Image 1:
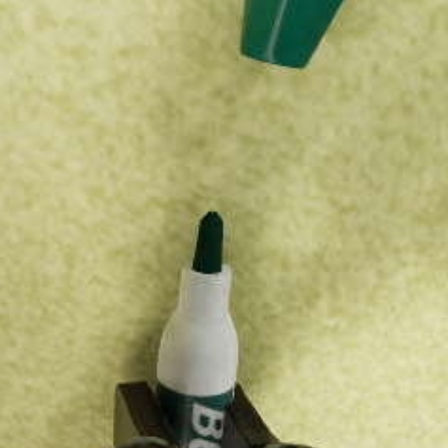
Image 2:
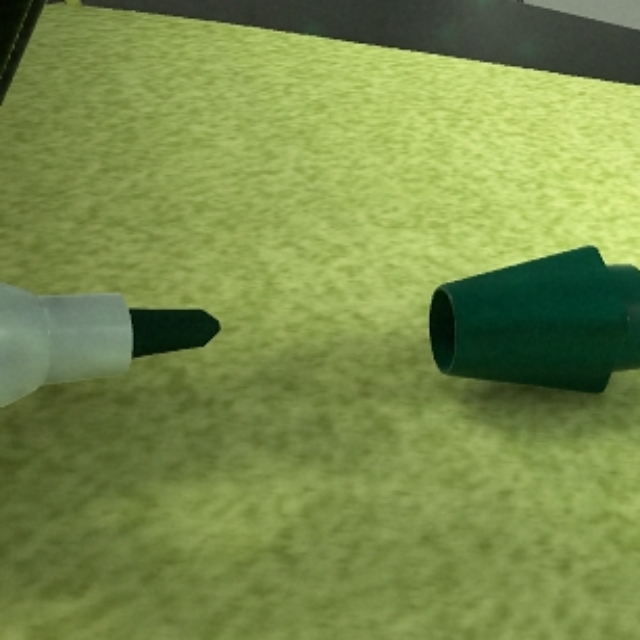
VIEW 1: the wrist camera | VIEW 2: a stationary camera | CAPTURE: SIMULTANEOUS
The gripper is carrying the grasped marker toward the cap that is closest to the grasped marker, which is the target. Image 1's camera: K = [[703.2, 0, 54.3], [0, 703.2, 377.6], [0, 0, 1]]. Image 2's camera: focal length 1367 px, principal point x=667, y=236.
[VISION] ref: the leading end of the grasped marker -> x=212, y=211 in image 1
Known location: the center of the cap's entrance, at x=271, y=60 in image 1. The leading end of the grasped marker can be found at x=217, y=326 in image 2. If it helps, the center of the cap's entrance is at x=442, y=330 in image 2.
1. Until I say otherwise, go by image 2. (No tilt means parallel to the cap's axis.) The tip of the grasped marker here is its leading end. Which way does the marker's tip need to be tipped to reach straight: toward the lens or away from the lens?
Toward the lens, by 11°.
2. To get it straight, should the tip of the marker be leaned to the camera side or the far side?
Lean it 11° to the camera side.
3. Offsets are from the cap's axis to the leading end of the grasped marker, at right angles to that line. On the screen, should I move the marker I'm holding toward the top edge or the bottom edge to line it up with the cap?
bottom
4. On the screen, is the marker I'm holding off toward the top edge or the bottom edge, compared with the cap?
top
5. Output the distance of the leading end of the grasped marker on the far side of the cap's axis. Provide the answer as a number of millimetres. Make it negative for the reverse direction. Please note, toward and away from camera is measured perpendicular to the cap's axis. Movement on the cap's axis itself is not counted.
+2
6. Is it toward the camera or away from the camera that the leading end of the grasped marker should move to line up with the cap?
toward
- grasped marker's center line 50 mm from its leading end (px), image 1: x=190, y=424
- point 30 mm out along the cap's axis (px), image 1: x=221, y=218
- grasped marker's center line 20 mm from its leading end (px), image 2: x=48, y=339
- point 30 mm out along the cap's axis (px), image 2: x=208, y=346
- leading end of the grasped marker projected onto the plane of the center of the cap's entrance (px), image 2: x=437, y=312
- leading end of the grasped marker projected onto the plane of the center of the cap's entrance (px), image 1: x=260, y=59
